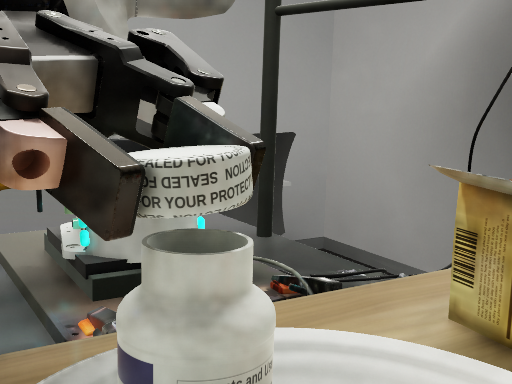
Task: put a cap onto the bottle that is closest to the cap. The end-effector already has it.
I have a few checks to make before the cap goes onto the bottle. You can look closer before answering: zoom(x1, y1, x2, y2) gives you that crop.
zoom(70, 110, 340, 380)
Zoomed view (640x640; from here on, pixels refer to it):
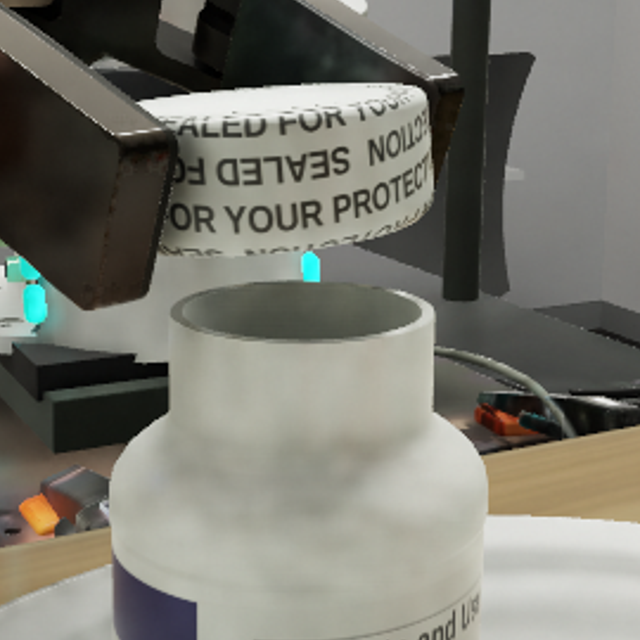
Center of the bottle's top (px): [303, 308]
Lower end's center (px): [271, 224]
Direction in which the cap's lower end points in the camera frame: [0.06, 0.98, 0.16]
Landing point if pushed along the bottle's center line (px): [271, 306]
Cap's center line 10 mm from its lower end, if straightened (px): [272, 142]

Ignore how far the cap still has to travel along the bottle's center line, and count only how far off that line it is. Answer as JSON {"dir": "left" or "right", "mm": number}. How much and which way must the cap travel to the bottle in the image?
{"dir": "right", "mm": 3.9}

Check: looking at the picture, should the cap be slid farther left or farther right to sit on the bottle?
Farther right

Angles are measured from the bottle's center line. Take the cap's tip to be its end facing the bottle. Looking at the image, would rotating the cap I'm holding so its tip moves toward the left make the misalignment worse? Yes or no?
No

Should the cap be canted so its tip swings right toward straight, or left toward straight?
Left
